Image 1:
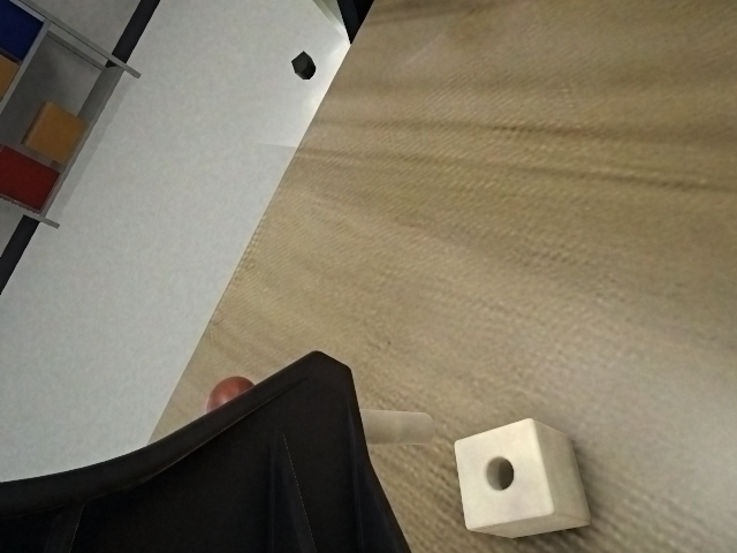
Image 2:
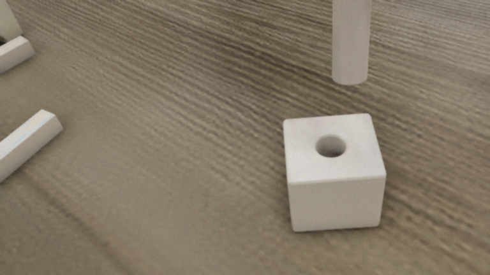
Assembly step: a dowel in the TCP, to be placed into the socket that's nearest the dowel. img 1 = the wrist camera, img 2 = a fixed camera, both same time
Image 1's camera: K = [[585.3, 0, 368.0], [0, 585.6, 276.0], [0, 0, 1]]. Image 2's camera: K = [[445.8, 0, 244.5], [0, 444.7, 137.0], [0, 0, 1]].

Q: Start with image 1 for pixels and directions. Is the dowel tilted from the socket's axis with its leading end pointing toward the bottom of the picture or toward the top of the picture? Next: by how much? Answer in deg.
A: up, 10°
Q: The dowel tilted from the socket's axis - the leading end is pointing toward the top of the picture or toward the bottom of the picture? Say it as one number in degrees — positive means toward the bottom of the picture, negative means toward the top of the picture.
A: -10
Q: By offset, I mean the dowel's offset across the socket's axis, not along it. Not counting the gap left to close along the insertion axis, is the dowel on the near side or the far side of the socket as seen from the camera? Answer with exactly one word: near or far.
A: far
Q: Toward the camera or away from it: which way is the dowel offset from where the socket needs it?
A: Away
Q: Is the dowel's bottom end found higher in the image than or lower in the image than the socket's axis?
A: higher
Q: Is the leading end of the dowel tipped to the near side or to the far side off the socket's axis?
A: far side
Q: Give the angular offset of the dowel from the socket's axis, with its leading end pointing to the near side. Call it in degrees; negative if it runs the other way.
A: -4
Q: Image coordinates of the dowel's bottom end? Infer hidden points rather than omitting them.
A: (423, 428)
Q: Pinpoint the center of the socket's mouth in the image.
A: (498, 473)
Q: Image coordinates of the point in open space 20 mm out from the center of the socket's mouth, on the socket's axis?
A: (463, 462)
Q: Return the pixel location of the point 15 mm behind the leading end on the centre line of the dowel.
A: (390, 427)
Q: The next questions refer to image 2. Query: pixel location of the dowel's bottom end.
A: (349, 78)
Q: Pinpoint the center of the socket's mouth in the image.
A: (330, 144)
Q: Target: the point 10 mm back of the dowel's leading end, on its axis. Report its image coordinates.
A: (350, 41)
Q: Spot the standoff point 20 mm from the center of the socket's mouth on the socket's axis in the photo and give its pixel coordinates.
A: (330, 97)
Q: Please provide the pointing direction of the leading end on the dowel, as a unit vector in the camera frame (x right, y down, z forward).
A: [0.10, 0.83, 0.55]
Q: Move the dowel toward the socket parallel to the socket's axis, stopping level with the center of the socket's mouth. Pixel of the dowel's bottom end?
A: (345, 162)
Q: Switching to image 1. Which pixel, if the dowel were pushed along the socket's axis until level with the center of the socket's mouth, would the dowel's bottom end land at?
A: (483, 450)
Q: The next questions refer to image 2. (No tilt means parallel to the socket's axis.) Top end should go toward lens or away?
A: toward
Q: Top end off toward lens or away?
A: away
